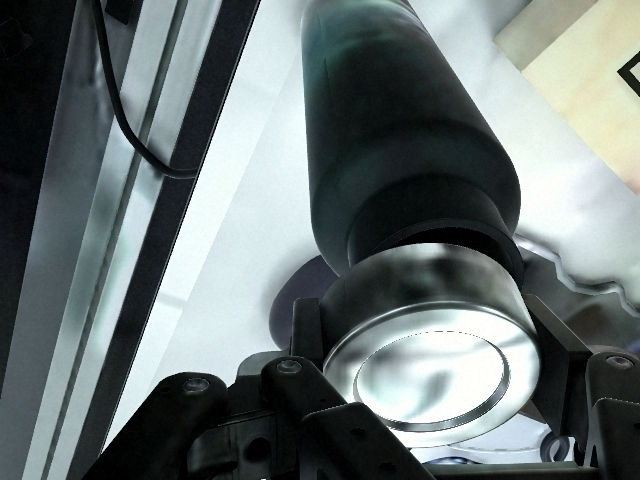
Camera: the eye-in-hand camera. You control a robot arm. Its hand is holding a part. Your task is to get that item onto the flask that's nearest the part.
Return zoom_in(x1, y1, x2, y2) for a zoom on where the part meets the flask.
zoom_in(270, 80, 640, 450)
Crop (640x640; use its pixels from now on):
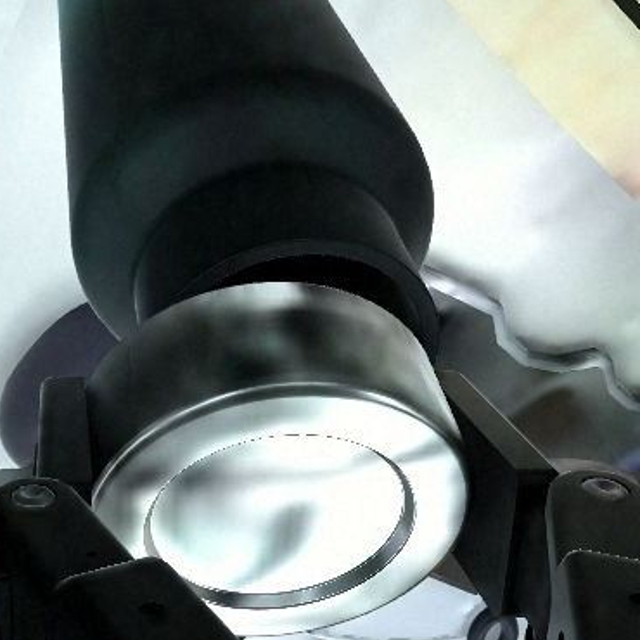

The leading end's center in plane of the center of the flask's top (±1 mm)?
No

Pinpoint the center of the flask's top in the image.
(292, 362)

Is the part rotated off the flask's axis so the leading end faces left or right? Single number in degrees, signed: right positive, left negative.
1

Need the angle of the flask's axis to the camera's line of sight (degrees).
43

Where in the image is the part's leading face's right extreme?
(432, 375)

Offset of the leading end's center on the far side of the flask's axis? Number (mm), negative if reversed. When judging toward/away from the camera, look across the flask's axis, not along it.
2

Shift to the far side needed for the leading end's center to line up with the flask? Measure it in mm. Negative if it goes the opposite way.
-2

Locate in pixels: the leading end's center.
(254, 418)

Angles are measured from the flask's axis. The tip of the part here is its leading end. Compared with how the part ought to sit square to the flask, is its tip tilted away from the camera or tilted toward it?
Toward it

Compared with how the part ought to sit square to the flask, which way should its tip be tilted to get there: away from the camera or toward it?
Away from the camera

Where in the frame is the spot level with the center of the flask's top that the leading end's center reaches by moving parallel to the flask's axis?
(245, 383)

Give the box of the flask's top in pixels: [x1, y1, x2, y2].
[145, 239, 441, 465]

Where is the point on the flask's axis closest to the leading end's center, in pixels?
(303, 396)

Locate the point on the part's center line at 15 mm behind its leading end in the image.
(270, 491)

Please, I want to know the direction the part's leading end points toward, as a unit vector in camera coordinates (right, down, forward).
[-0.03, -0.61, 0.79]

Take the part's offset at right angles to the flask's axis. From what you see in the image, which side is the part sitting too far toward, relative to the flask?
The left

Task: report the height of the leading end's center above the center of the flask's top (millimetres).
8
